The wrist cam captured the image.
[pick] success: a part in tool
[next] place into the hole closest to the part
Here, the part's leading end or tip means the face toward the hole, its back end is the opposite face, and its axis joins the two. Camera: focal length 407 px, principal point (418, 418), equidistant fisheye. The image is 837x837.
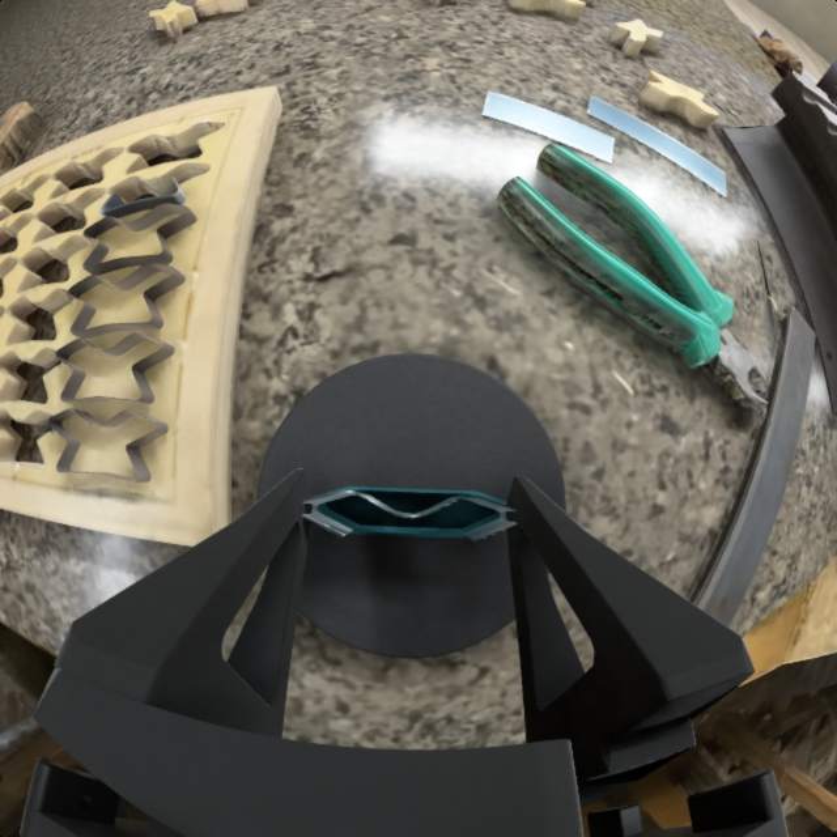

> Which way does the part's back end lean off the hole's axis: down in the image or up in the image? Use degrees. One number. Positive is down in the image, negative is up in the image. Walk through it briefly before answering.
Leading end at (408, 514)
20 mm back along its center line: (409, 516)
If it were straight, that would be at (410, 524)
The difference has a component of 7.5 px up in the image
At about 3.62 px/mm, that's 7.5 / 3.62 = 2.1 mm
Its back end leans asin(2.1 / 20) = 6° that way, so its leading end points down in the image
Answer: -6
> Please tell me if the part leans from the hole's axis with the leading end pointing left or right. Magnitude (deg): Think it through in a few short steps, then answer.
Leading end at (408, 514)
20 mm back along its center line: (409, 516)
If it were straight, that would be at (410, 524)
The difference has a component of 1.1 px left
At about 3.7 px/mm, that's 1.1 / 3.7 = 0.3 mm
Its back end leans asin(0.3 / 20) = 1° that way, so its leading end points right
Answer: 1° right
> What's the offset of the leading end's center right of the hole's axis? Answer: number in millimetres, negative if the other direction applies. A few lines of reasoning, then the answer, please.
Leading end at (408, 514), hole at (413, 513)
Gap along the axis ≈ 2.2 mm
Pushed straight in, it lands at (408, 513)
Its miss has a component of 4.7 px left
Scale that way ≈ 3.08 px/mm
Offset = 4.7 / 3.08 = 1.5 mm
Answer: -1.5
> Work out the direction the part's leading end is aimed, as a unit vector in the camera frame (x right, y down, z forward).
[-0.03, 0.21, 0.98]
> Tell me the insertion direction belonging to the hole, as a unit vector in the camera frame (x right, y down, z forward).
[-0.05, 0.10, 0.99]
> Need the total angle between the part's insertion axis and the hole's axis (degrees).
6
